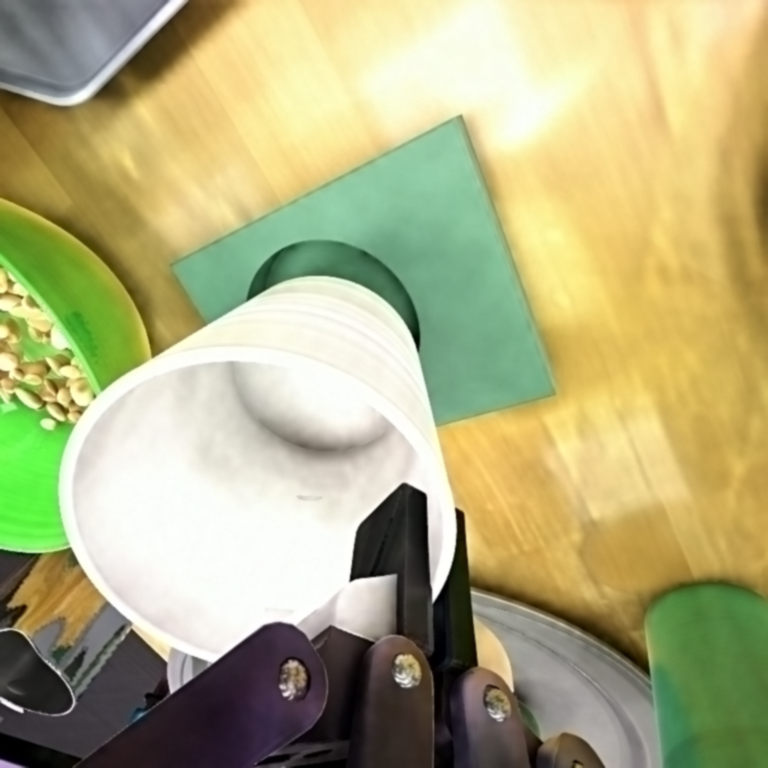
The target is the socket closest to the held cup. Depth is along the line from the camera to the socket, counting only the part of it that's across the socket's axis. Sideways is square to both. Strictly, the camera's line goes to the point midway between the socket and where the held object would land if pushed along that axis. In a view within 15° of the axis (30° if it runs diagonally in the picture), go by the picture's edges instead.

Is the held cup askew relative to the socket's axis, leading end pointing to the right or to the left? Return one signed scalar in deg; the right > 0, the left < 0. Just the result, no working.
-5
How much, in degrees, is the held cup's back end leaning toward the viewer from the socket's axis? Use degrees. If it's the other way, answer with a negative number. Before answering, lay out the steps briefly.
If it were straight, the held cup would be seen about 34° from end-on
It's seen about 23° from end-on
Its back end leans 34 - 23 = 11° toward the viewer, so its leading end points away from the viewer
Final answer: 11
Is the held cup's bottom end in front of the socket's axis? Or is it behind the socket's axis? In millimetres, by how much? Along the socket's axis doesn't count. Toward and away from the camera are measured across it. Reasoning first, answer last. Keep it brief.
Leading end at [324, 370], socket at [330, 331]
Gap along the axis ≈ 23.3 mm
Pushed straight in, it lands at [343, 342]
Its miss has a component of 0.6 px away from the viewer
Scale that way ≈ 2.31 px/mm
Offset = 0.6 / 2.31 = 0.3 mm
Final answer: behind, 0.3 mm
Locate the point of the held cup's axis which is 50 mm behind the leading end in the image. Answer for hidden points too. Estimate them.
[294, 446]
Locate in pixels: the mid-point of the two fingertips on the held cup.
[404, 520]
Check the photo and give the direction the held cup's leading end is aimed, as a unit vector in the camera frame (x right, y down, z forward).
[0.03, -0.39, 0.92]
